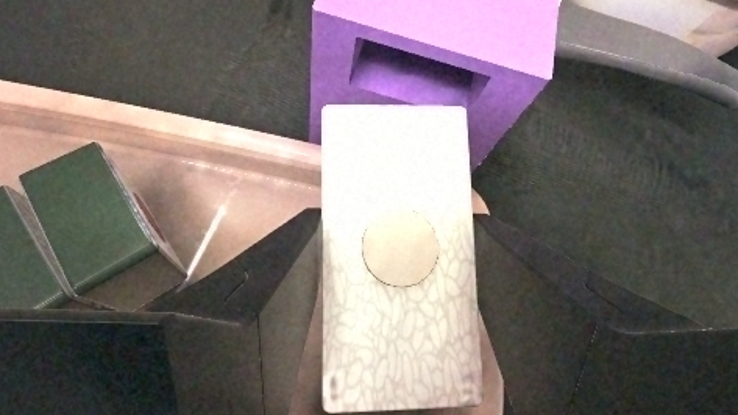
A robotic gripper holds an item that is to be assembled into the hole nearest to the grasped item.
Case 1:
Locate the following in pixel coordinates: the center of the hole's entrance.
(414, 81)
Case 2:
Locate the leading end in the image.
(389, 117)
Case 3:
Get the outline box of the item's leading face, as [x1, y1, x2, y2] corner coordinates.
[322, 102, 466, 129]
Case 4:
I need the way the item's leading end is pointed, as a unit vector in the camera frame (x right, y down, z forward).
[-0.02, -0.98, 0.20]
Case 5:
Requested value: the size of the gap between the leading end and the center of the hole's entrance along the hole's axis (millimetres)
14 mm
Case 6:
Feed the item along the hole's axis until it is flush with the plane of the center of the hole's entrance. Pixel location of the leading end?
(401, 77)
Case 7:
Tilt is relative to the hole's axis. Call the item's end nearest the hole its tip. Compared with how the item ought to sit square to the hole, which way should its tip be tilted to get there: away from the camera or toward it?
Away from the camera
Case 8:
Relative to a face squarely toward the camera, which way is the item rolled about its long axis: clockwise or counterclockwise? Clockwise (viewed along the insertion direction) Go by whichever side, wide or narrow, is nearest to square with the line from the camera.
clockwise
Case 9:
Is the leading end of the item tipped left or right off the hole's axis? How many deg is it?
left, 16°
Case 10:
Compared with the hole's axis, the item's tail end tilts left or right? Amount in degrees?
right, 16°
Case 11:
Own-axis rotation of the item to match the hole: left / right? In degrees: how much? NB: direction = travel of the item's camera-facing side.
right, 1°
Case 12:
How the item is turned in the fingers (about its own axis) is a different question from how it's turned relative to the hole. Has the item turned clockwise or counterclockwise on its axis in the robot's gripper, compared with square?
clockwise
